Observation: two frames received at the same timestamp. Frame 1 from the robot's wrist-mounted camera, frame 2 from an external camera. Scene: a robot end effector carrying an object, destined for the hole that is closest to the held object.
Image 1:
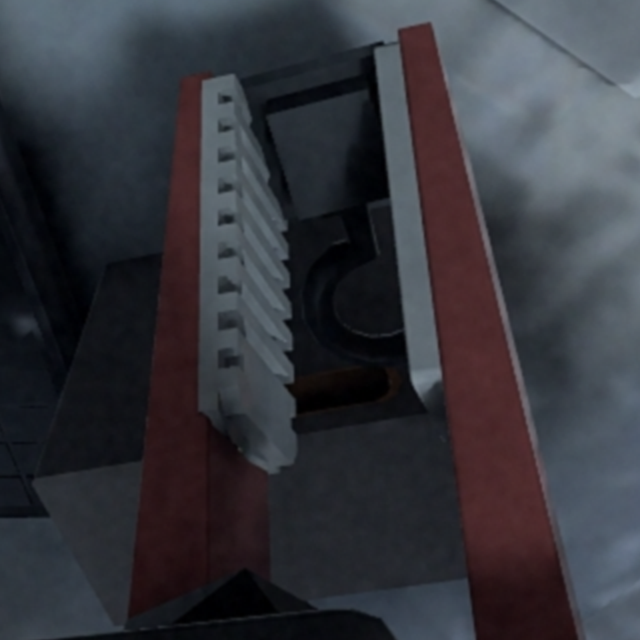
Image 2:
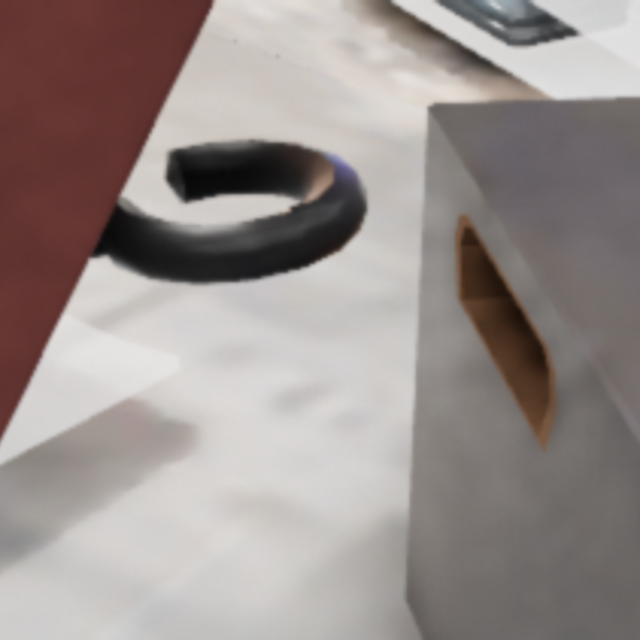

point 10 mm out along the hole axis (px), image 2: (366, 336)
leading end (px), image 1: (397, 364)
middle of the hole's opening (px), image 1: (315, 393)
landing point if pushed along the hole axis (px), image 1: (409, 401)
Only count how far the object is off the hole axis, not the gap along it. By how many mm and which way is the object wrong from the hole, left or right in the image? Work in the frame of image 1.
12 mm right
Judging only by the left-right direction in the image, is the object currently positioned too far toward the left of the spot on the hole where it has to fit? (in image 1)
No
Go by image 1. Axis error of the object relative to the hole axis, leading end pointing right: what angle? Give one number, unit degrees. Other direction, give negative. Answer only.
-2
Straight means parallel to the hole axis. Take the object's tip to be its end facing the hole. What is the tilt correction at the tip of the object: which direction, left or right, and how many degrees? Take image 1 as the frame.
Right, 2°
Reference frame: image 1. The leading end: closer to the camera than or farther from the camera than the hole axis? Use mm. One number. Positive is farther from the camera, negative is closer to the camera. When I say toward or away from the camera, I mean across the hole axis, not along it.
-8
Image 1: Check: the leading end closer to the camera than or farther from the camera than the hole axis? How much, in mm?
8 mm closer
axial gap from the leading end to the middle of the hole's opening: 7 mm
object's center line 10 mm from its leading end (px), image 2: (232, 208)
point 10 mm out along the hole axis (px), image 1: (295, 340)
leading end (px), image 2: (366, 188)
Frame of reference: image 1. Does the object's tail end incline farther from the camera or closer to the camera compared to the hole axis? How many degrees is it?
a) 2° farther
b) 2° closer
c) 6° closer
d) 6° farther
d
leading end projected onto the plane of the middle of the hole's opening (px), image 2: (454, 184)
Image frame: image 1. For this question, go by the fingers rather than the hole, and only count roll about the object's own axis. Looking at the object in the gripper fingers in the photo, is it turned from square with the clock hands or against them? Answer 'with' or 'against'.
against
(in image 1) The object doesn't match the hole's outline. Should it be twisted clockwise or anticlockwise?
clockwise
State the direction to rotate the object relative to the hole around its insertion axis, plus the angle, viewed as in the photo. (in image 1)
clockwise, 5°
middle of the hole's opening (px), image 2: (501, 325)
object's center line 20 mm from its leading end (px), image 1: (359, 235)
